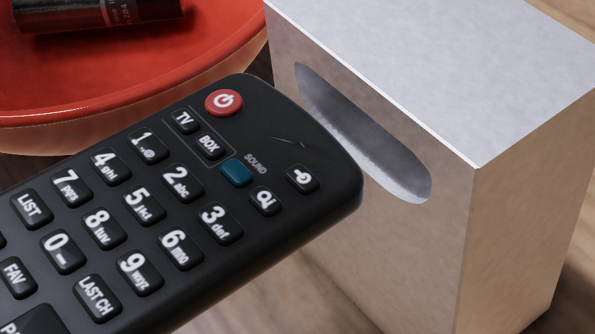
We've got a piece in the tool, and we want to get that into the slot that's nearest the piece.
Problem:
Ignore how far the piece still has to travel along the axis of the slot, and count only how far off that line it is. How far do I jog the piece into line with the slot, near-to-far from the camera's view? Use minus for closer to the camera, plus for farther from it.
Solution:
+3 mm
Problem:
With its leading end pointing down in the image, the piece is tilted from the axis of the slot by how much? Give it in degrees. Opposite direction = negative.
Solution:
-1
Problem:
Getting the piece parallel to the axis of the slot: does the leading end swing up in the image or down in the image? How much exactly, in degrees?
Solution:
down, 1 degree
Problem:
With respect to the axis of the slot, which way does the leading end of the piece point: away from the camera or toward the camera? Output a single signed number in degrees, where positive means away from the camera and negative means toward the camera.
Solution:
0
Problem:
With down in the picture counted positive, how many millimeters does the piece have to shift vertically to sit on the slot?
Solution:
6 mm
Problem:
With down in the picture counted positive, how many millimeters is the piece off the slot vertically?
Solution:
-6 mm
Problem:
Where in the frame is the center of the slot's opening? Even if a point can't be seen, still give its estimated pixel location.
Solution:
(358, 137)
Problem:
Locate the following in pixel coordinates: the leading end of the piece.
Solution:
(314, 131)
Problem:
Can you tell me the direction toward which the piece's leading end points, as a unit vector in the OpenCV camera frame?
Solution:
[0.77, -0.52, 0.38]
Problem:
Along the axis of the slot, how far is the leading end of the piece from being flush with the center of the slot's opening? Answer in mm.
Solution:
9 mm
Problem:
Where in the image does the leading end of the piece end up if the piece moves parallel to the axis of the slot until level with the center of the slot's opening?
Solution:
(348, 111)
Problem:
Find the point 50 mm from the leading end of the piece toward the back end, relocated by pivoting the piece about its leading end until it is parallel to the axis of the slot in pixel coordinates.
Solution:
(108, 257)
